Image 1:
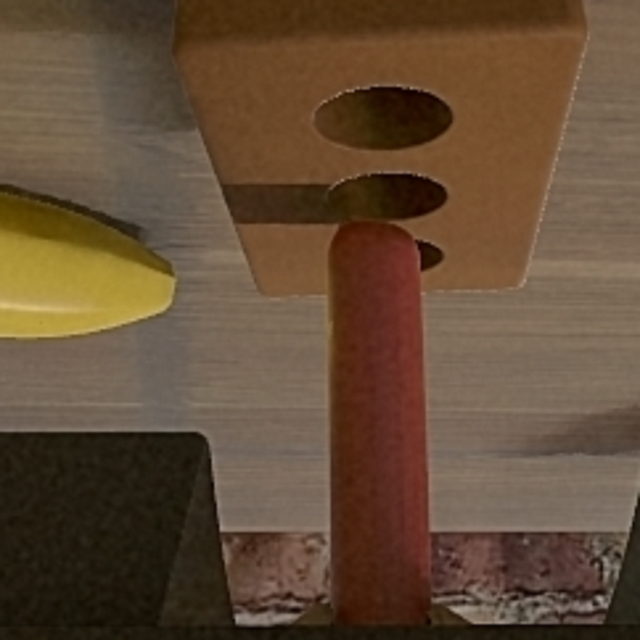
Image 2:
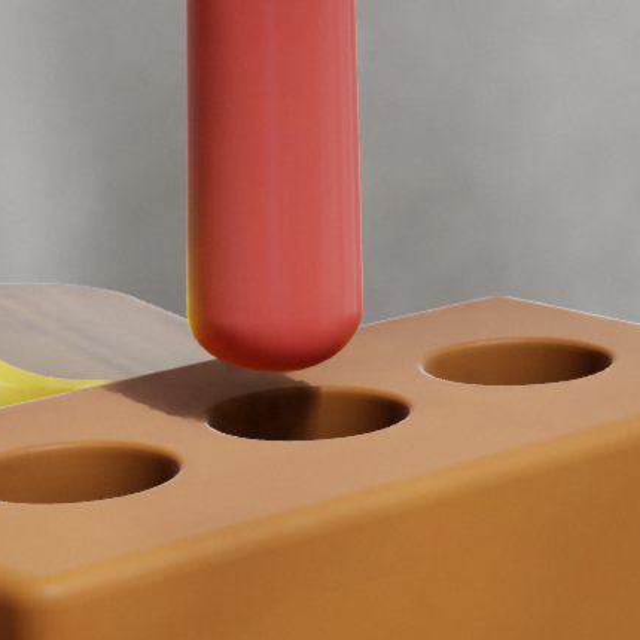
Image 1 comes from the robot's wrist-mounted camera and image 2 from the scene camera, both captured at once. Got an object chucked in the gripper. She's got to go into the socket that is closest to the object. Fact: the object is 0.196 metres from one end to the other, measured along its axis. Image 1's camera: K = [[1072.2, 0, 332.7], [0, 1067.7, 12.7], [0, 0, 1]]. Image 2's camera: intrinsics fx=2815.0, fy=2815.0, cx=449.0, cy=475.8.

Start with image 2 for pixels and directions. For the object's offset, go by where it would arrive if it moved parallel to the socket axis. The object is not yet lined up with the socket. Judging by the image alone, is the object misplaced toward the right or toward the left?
Toward the left

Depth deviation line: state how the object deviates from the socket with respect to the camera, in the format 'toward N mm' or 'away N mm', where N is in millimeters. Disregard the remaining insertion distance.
away 0.9 mm

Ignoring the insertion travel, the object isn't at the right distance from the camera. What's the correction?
Bring it closer to the camera.

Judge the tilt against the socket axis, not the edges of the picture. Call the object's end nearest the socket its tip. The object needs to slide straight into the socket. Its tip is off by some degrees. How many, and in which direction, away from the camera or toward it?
6.4 degrees, toward the camera.

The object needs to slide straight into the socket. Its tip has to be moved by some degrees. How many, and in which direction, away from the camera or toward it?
6.4 degrees, away from the camera.

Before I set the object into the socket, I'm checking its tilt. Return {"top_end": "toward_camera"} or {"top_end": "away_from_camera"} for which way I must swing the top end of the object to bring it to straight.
{"top_end": "toward_camera"}
